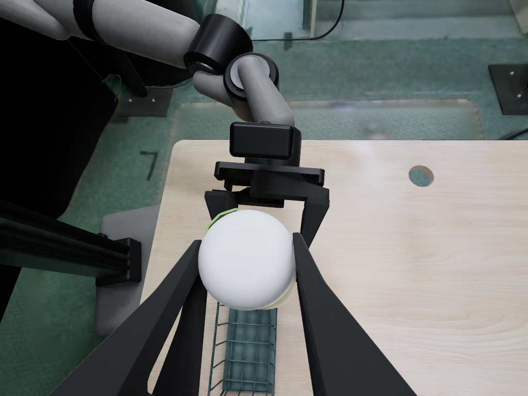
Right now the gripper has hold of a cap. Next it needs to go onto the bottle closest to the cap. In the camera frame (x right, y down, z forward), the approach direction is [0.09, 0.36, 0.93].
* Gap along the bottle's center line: 5 mm
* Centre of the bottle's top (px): x=235, y=240
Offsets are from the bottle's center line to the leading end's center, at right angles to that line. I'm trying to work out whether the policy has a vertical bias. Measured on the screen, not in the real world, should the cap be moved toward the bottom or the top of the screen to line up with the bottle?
Top
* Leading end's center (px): x=253, y=263
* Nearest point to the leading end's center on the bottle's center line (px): x=233, y=238
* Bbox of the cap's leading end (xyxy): [210, 221, 296, 309]
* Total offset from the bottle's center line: 17 mm
